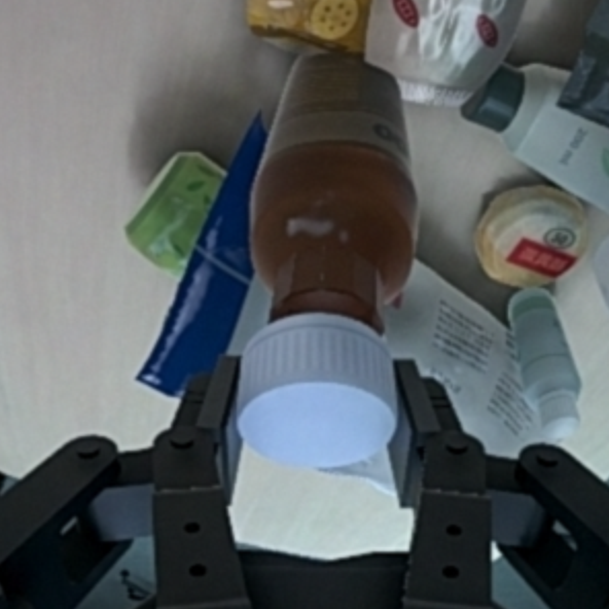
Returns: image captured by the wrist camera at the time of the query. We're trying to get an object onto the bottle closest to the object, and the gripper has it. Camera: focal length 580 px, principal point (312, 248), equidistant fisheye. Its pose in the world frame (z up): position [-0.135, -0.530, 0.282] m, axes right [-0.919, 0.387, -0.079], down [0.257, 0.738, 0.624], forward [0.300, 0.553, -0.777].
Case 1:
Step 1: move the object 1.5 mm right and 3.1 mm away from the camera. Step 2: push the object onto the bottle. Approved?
Not yet. Tilt the object's rear end 4.3 deg left, pivoting on its leading end. Then make that move, and slide it straight on.

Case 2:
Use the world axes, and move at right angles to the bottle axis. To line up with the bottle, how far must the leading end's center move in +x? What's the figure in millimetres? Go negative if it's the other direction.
0.0

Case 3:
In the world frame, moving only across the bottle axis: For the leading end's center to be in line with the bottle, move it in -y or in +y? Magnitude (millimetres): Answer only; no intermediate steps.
+y, 3.4 mm

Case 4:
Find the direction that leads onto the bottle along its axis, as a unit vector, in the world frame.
[0.00, 0.00, -1.00]

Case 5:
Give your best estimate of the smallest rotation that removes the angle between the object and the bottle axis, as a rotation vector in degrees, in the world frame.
[1, 4, 0]

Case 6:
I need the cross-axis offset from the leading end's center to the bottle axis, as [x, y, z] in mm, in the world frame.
[0.0, 3.4, 0.0]

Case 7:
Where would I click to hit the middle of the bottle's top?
(325, 330)

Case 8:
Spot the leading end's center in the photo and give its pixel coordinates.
(316, 363)

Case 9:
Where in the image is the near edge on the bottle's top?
(329, 287)

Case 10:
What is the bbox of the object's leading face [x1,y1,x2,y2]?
[242, 310, 391, 406]

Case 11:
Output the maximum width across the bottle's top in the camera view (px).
117 px

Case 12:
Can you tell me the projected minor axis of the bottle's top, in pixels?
80 px

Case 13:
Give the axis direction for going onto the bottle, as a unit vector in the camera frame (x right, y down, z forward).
[0.08, -0.62, 0.78]

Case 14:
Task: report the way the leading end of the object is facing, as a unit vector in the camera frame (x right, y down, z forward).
[0.00, -0.62, 0.78]

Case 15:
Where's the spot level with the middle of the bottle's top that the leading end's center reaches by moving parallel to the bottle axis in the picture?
(320, 322)

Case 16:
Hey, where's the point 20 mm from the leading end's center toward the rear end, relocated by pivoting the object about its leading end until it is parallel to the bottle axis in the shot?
(310, 427)
